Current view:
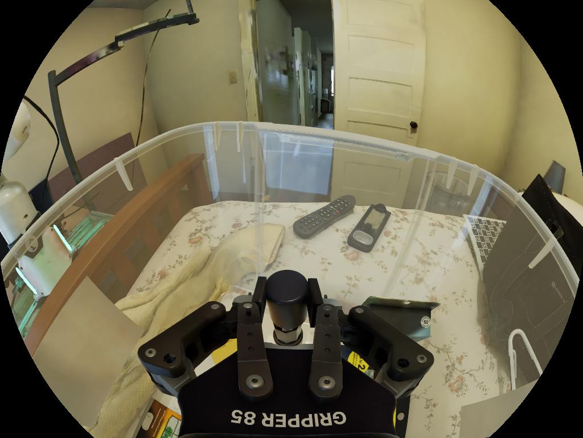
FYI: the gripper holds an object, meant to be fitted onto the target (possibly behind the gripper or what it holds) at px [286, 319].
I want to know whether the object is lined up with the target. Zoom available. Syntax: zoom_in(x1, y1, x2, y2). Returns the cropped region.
zoom_in(230, 270, 330, 370)
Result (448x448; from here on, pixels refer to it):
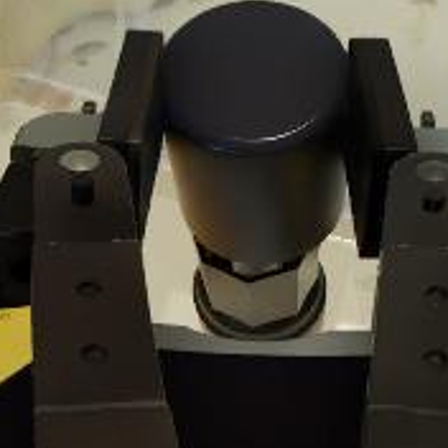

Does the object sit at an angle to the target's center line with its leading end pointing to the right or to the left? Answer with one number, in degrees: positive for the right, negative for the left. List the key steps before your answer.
Leading end at (262,191)
30 mm back along its center line: (255,112)
If it were straight, that would be at (257,121)
The difference has a component of 1.1 px to the left
At about 5.54 px/mm, that's 1.1 / 5.54 = 0.2 mm
Its tail end leans asin(0.2 / 30) = 0° that way
Answer: 0

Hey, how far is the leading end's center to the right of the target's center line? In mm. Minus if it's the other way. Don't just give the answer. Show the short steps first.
Leading end at (262,191), target at (253,223)
Gap along the axis ≈ 12.7 mm
Pushed straight on, it lands at (263,215)
Its miss has a component of 10.7 px to the right
Scale that way ≈ 4.61 px/mm
Offset = 10.7 / 4.61 = 2.3 mm
Answer: 2.3

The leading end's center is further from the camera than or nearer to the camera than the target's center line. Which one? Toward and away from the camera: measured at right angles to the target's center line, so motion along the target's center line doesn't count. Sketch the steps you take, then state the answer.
Leading end at (262,191), target at (253,223)
Gap along the axis ≈ 12.7 mm
Pushed straight on, it lands at (263,215)
Its miss has a component of 6.9 px further from the camera
Scale that way ≈ 4.06 px/mm
Offset = 6.9 / 4.06 = 1.7 mm
Answer: further

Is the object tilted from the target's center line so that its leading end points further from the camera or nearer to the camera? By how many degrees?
nearer, 4°

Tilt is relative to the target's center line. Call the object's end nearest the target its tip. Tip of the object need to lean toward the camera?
No

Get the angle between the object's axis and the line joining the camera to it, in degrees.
29°
